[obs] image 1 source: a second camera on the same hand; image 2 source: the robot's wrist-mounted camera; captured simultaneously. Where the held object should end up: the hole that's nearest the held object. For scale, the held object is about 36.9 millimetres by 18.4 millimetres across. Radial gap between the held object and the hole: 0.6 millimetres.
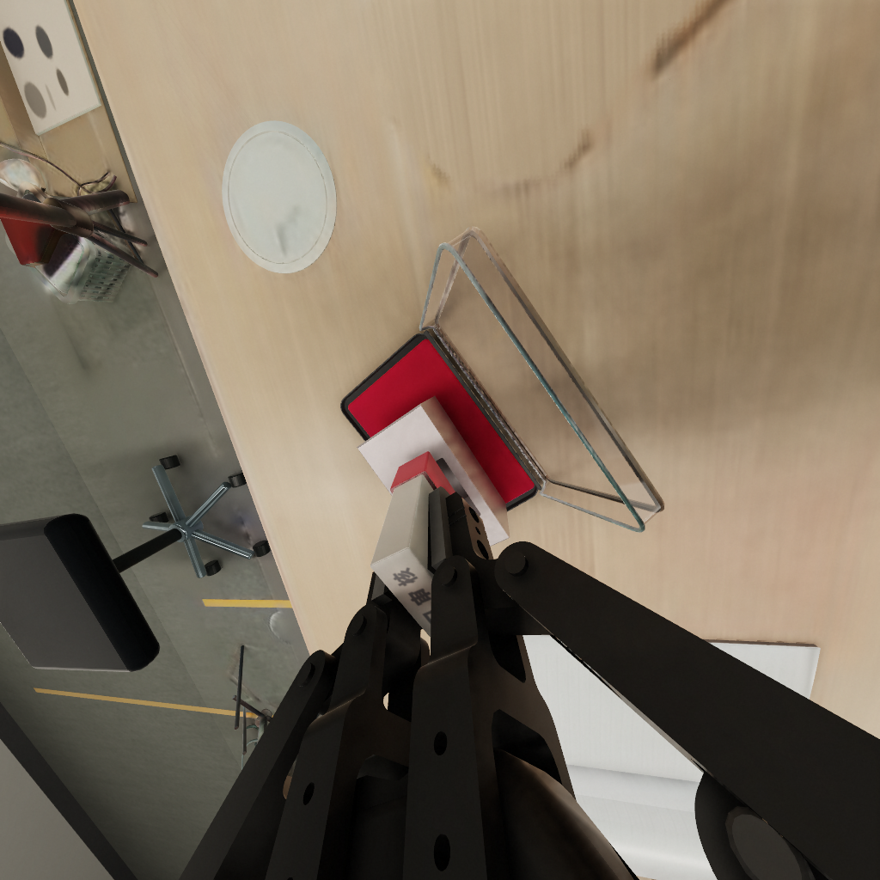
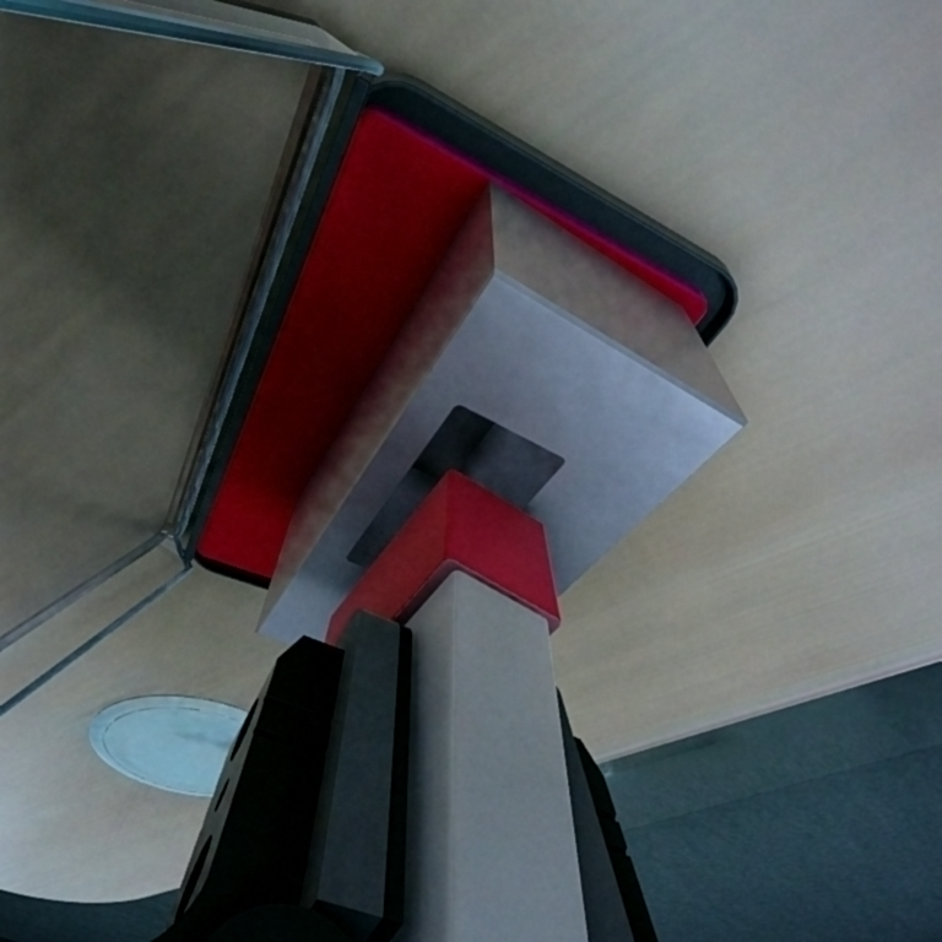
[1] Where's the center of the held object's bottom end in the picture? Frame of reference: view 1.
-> (432, 487)

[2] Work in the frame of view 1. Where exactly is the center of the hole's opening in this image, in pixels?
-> (447, 494)

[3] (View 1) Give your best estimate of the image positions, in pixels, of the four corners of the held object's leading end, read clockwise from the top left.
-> (397, 467), (428, 450), (464, 506), (435, 520)

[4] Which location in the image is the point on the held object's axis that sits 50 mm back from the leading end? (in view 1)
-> (424, 560)

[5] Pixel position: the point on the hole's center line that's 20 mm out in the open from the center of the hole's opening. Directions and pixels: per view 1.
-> (440, 514)

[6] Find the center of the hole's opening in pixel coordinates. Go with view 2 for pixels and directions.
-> (448, 513)

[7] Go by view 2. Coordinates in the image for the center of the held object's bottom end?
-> (432, 573)

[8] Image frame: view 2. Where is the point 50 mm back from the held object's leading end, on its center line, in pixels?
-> (411, 897)

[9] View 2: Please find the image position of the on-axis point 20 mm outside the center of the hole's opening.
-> (443, 612)

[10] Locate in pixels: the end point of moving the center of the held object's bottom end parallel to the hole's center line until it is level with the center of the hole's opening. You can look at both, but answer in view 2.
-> (434, 552)

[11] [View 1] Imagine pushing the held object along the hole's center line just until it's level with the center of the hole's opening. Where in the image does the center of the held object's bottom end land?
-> (433, 483)

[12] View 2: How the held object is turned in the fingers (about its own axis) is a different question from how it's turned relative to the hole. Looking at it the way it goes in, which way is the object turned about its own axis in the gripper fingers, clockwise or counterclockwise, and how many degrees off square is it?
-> 7° clockwise

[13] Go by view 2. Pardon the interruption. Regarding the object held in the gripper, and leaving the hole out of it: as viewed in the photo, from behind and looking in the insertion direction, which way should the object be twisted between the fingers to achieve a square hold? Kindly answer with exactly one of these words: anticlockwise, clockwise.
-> anticlockwise

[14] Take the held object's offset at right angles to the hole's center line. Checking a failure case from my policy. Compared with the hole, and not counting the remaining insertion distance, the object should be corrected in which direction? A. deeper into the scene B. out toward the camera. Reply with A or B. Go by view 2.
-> B

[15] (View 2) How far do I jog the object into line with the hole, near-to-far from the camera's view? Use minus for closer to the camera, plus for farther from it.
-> -9.3 mm

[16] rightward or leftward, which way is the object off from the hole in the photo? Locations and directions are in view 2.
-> leftward

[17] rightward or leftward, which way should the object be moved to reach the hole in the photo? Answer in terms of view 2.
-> rightward

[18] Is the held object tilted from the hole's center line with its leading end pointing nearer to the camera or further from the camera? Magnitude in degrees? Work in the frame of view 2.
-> further, 9 degrees

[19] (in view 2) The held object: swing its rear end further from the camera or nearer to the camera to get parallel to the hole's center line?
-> further

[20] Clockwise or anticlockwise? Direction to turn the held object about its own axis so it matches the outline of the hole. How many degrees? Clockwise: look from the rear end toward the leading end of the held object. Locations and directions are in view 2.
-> anticlockwise, 4 degrees

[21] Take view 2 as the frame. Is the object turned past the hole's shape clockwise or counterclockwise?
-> clockwise

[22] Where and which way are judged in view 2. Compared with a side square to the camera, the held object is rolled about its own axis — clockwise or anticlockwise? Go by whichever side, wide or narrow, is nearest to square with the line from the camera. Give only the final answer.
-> clockwise
